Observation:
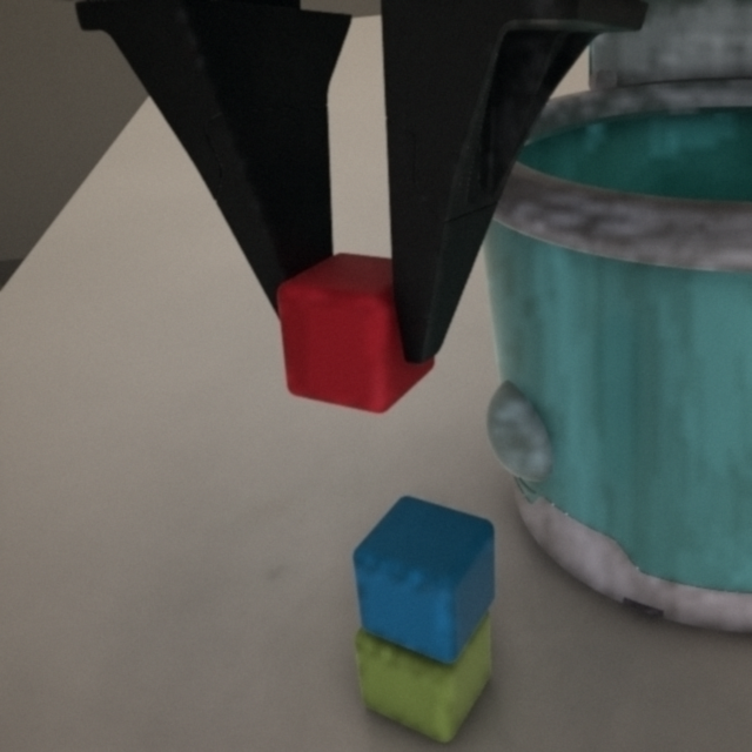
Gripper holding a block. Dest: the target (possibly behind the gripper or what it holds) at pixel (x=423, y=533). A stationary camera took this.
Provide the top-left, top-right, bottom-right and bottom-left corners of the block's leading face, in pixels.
(284, 398), (345, 353), (437, 370), (384, 419)
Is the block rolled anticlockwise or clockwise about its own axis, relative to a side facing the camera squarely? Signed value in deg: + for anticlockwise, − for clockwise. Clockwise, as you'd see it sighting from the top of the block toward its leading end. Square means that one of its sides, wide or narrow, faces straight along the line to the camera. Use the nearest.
-31
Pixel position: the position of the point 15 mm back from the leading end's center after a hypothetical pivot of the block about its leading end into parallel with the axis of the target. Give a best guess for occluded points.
(356, 323)
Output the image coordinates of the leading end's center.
(363, 383)
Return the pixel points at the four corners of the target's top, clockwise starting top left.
(402, 490), (495, 518), (447, 584), (350, 549)
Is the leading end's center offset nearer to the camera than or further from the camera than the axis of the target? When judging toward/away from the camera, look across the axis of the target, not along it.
Further
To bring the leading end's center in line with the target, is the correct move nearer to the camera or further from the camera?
Nearer
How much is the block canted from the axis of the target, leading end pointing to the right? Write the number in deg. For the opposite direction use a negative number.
-2
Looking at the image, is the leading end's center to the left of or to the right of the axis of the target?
Left
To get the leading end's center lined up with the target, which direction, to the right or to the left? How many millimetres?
10.8 mm right
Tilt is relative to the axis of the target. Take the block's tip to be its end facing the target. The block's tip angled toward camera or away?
toward
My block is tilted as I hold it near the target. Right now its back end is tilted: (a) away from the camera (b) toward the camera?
a
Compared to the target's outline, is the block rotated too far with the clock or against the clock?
against
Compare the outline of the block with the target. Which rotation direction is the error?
Counterclockwise
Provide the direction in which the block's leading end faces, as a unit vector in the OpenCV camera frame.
[0.05, 0.90, 0.43]
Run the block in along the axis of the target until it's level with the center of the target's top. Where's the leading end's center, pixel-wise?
(376, 515)
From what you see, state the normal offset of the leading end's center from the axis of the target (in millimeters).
13.6
